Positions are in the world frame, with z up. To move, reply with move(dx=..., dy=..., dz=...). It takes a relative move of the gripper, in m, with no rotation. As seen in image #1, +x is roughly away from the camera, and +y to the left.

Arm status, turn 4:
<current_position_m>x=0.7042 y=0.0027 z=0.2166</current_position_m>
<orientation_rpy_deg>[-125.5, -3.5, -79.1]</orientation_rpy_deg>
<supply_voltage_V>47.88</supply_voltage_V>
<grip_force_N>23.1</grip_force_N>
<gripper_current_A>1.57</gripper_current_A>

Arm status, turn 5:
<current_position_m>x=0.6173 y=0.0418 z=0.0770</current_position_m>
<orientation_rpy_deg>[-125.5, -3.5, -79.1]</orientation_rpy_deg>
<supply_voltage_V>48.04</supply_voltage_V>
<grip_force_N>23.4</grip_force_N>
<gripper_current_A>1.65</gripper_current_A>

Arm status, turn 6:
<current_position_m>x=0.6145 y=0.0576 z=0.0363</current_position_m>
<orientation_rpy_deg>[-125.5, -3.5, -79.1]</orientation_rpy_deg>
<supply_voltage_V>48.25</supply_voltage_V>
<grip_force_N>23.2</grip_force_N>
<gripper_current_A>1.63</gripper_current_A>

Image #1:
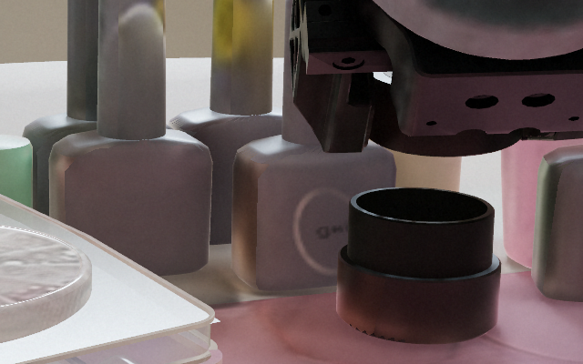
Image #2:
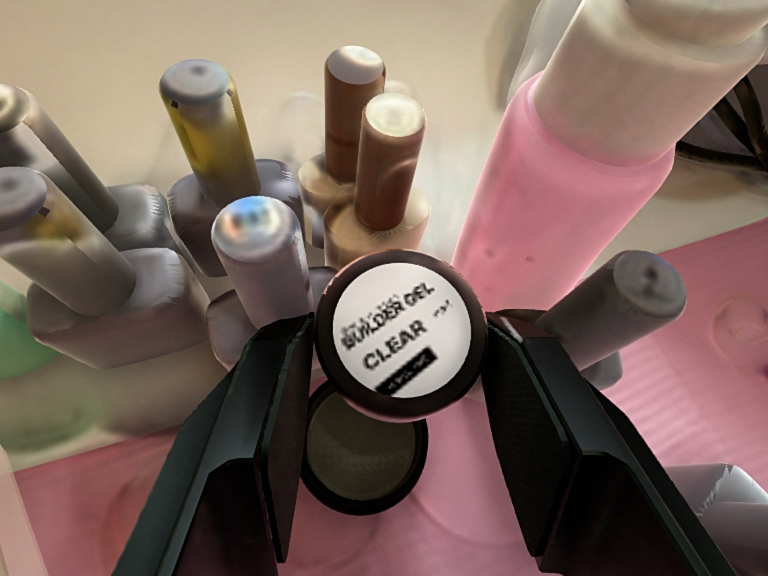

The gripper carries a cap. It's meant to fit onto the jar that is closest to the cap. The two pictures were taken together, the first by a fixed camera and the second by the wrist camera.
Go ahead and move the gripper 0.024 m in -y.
move(dx=0.0000, dy=-0.0240, dz=0.0000)

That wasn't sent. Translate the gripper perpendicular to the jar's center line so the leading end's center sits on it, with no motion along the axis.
move(dx=-0.0207, dy=0.0030, dz=0.0000)

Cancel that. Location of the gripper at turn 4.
x=0.7042 y=0.0027 z=0.2166

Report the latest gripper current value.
1.63 A
